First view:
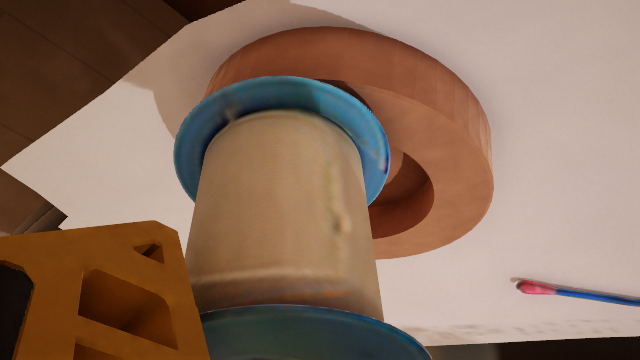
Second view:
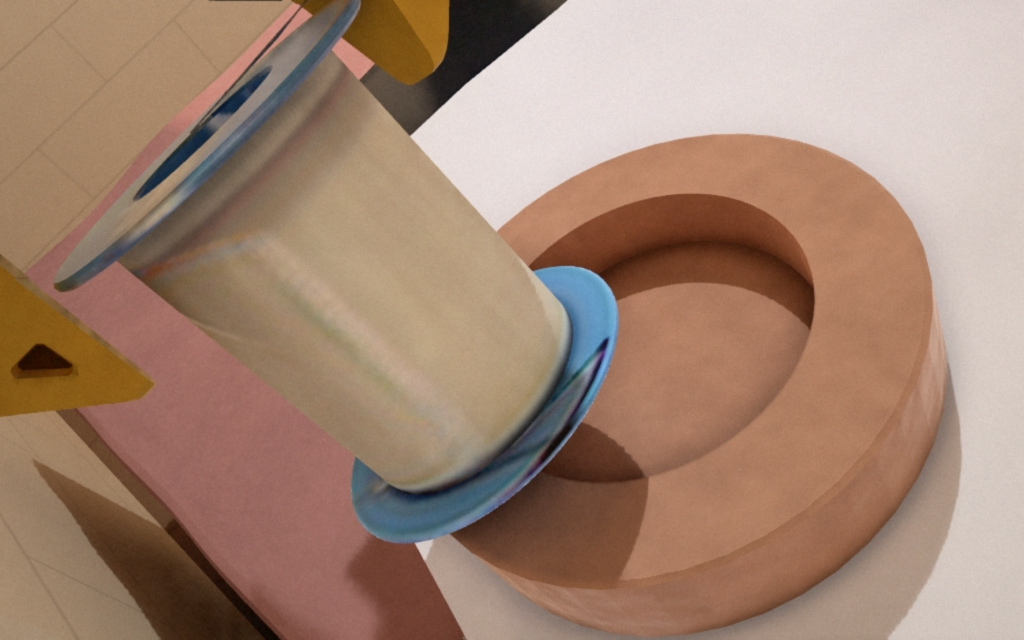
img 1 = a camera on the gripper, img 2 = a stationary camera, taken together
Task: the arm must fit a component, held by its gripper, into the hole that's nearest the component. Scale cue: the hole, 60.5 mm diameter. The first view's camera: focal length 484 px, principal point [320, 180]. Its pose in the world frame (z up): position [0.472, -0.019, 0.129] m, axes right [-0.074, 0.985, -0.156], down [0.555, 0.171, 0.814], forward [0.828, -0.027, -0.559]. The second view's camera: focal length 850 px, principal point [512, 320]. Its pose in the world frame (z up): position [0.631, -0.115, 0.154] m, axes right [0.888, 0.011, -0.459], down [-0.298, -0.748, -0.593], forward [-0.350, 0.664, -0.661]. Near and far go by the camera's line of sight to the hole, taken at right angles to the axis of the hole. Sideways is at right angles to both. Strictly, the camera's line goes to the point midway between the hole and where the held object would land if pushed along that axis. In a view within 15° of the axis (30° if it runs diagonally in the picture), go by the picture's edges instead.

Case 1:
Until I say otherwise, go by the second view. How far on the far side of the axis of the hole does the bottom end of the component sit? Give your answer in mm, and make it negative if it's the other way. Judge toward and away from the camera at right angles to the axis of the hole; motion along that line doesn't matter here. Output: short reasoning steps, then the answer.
The second view: leading end at [479, 395], hole at [631, 323]
The first view: leading end at [283, 166], hole at [333, 192]
Let g be the gap along the axis, d the offset away from the second view's camera, and s the offset to the right in the second view
s ≈ -27.6 mm
In the second view it looks 2.8 mm out along the axis: 0.69 g + 0.71 d + 0.1 s = 2.8
In the first view it looks -4.6 mm out along the axis: 0.84 g - 0.24 d + 0.49 s = -4.6
Solving: g = 10.1 mm, d = -2.0 mm
Answer: -2.0

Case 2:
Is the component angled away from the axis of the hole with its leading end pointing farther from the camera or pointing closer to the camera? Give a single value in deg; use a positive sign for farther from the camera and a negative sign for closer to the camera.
-14

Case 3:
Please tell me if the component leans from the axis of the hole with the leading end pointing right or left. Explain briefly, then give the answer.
Leading end at [479, 395]
50 mm back along its center line: [246, 173]
If it were straight, that would be at [284, 180]
The difference has a component of 37.8 px left
At about 7.66 px/mm, that's 37.8 / 7.66 = 4.9 mm
Its rear end leans asin(4.9 / 50) = 6° that way, so its leading end points right
Answer: right

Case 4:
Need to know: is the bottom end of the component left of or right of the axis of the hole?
left
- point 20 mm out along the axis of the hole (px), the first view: [324, 250]
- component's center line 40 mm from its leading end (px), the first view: [280, 303]
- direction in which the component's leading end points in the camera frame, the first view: [-0.04, -0.70, 0.71]
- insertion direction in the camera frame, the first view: [0.16, -0.81, 0.56]
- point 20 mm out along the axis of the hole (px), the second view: [585, 247]
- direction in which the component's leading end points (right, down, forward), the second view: [0.62, 0.64, 0.45]
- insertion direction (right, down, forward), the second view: [0.46, 0.59, 0.66]
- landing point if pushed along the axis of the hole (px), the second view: [507, 426]
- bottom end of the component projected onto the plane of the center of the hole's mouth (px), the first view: [290, 136]

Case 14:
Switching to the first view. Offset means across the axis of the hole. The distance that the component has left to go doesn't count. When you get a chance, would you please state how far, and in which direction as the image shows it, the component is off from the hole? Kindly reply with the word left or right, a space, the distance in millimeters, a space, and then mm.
left 15.4 mm

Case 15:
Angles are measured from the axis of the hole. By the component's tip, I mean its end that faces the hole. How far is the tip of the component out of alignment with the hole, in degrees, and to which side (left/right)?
10 degrees, left

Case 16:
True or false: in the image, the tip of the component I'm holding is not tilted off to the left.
False
